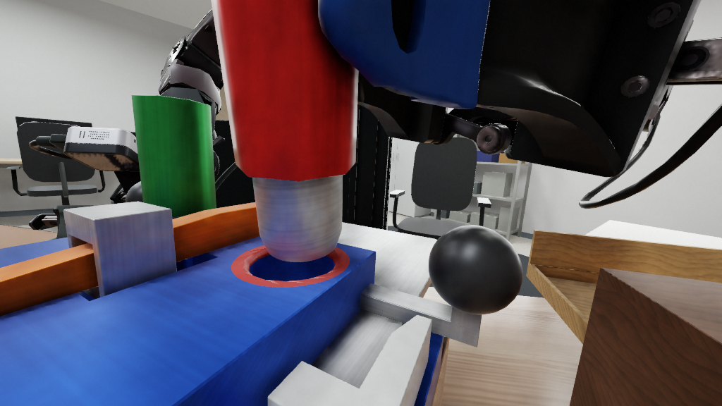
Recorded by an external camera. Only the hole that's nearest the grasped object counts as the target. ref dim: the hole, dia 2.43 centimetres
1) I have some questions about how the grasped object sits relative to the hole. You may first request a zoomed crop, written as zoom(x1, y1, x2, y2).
zoom(160, 0, 560, 400)
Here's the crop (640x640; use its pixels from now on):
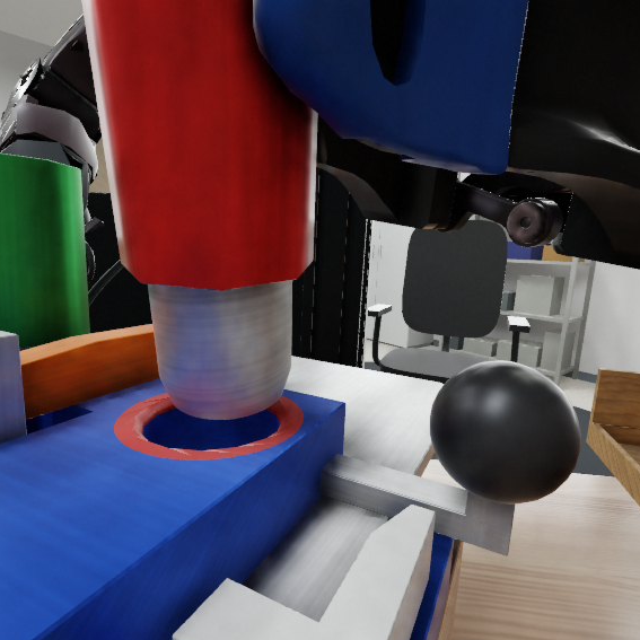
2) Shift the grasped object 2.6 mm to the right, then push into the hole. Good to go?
No. That move goes the wrong way. Swing the grasped object's rear end 3 deg to the right and 12 deg further from the camera, pivoting on its leading end. Shift the grasped object 2.6 mm to the left. Then guide it straight in.
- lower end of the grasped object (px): (228,388)
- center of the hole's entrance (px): (214,415)
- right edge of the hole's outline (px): (283,412)
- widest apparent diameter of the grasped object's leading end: 118 px
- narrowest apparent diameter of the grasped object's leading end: 60 px
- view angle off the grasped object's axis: 59 deg
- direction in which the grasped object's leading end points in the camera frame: [-0.04, 0.92, 0.38]
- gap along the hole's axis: 5.0 mm
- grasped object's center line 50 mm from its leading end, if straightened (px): (230,95)
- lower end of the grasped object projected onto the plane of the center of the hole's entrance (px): (228,414)
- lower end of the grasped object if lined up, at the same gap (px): (214,389)
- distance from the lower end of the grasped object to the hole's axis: 2.6 mm
